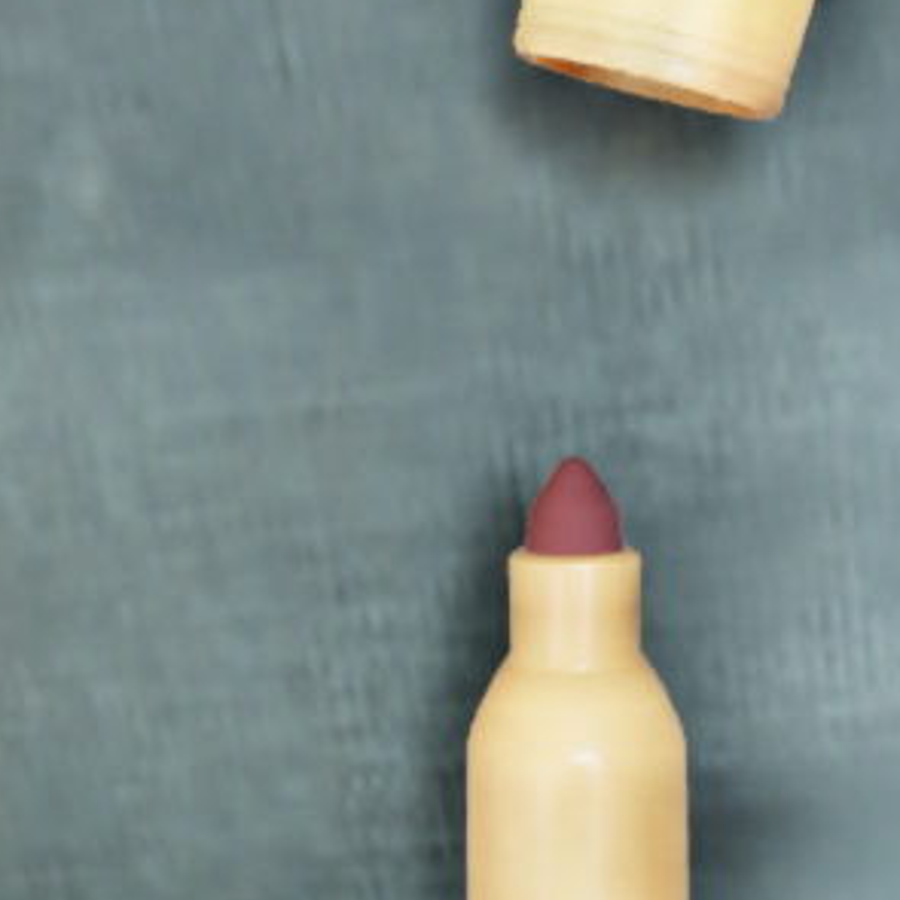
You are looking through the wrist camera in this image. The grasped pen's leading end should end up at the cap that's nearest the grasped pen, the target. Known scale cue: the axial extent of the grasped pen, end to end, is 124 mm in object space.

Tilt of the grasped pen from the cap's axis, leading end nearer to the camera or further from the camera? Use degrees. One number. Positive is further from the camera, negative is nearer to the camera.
+5
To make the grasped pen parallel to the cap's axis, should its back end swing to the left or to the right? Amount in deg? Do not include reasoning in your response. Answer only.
14 deg left
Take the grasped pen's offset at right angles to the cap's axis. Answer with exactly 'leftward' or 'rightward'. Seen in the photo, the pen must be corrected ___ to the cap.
leftward
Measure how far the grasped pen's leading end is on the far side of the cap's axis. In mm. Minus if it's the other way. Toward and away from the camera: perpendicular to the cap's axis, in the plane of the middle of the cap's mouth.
-5
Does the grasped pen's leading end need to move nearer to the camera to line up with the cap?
no
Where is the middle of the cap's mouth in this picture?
(645, 87)
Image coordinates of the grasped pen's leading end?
(573, 455)
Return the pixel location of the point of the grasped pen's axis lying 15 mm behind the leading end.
(576, 756)
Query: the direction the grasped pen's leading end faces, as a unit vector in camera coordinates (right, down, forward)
[-0.01, -0.98, -0.22]
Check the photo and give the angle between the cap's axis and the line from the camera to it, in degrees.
86
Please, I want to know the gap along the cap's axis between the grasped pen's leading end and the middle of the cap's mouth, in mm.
17
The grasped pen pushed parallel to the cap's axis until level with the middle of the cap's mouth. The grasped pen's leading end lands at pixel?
(666, 84)
